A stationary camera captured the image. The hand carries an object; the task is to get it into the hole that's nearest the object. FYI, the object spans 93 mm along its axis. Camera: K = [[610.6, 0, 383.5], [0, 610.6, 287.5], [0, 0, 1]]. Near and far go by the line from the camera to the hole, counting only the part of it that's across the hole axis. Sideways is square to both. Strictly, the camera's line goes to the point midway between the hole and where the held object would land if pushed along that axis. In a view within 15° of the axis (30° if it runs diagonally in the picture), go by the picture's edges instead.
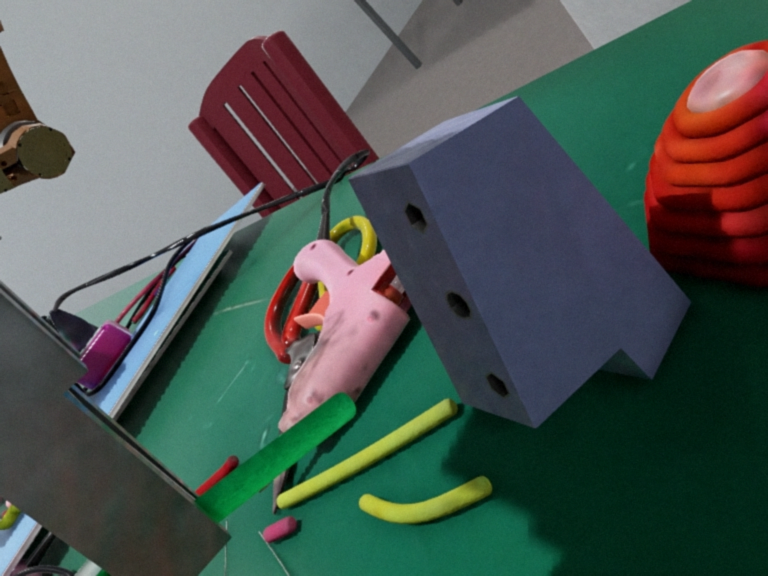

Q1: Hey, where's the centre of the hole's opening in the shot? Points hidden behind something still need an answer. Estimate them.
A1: (458, 305)
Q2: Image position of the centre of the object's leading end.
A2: (350, 400)
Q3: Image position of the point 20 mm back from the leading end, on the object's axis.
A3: (273, 460)
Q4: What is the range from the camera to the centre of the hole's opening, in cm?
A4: 14.5 cm
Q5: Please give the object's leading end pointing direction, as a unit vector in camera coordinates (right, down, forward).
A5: [0.75, -0.53, 0.41]
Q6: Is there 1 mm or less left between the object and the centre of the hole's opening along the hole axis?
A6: No
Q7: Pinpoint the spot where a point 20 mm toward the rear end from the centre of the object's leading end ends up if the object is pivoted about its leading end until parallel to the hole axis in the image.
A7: (273, 460)
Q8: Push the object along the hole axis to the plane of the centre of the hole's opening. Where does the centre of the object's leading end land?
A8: (462, 313)
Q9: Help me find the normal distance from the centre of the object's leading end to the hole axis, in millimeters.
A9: 2
